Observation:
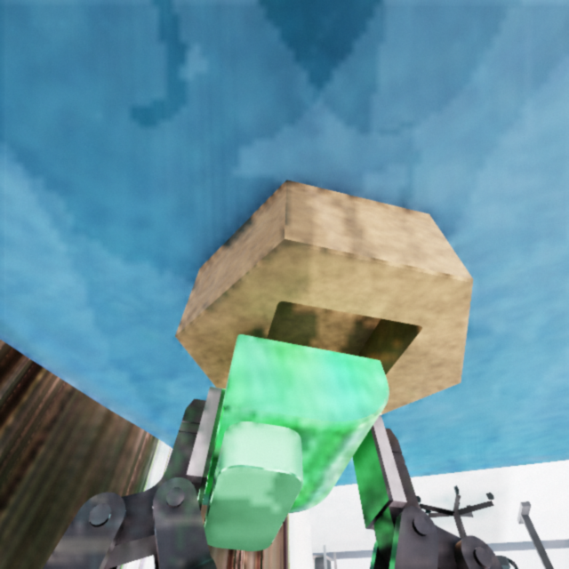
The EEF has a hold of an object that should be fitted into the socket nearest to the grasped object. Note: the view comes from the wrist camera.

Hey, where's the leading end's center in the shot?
x=291, y=397
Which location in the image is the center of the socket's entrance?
x=327, y=362
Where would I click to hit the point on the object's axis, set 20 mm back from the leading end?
x=292, y=437
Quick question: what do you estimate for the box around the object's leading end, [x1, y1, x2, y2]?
[216, 330, 382, 447]
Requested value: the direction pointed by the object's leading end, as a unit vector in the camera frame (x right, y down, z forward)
[0.01, -0.52, 0.85]
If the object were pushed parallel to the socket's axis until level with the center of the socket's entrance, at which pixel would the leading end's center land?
x=291, y=373
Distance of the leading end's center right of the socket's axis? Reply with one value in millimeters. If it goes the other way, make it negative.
-17
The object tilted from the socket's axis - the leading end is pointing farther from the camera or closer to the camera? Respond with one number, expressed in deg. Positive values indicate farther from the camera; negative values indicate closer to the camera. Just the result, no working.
9
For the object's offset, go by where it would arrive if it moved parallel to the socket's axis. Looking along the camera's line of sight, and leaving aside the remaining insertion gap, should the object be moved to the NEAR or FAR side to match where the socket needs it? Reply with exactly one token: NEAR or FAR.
NEAR
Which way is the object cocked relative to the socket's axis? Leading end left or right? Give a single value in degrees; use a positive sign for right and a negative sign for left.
-1
